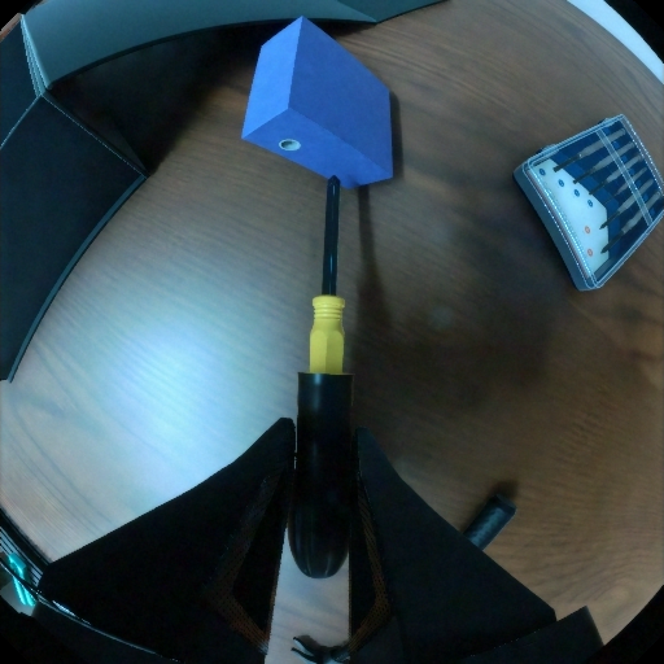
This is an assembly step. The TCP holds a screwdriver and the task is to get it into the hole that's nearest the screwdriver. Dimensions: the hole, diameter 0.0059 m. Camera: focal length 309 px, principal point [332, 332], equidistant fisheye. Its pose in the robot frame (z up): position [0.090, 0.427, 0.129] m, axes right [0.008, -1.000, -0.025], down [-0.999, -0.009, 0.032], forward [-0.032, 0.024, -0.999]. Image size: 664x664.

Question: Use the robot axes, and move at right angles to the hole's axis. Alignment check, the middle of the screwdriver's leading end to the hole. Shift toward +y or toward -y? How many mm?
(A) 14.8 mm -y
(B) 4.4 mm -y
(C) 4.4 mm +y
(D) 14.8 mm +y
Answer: D

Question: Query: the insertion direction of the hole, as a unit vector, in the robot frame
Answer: [1.00, -0.03, 0.00]

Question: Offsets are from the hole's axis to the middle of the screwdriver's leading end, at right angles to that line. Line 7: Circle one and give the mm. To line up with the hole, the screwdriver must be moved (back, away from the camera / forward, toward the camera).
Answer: Forward, toward the camera, 12.5 mm

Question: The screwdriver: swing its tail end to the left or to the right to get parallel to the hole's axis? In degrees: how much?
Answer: Right, 1°

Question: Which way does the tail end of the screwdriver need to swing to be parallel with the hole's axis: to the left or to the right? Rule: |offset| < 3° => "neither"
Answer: neither

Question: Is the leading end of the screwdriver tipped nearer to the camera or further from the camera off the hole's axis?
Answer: Further

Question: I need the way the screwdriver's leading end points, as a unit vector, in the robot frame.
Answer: [0.99, -0.03, -0.13]

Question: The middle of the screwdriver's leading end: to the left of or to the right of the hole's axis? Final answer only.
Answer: Right

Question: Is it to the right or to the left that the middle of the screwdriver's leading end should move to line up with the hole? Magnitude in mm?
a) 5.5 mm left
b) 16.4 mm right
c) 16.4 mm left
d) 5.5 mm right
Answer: c

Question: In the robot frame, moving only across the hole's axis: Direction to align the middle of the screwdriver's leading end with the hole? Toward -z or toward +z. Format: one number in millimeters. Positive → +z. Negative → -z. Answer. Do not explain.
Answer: 14.3
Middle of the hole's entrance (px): [289, 145]
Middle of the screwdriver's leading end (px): [334, 175]
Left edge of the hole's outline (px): [280, 144]
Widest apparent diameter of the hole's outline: 17 px
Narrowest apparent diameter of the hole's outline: 9 px
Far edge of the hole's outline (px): [289, 149]
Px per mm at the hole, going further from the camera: 1.5
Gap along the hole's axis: 4.9 mm
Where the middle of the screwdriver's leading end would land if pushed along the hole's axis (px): [334, 164]
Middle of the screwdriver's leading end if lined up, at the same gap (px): [288, 157]
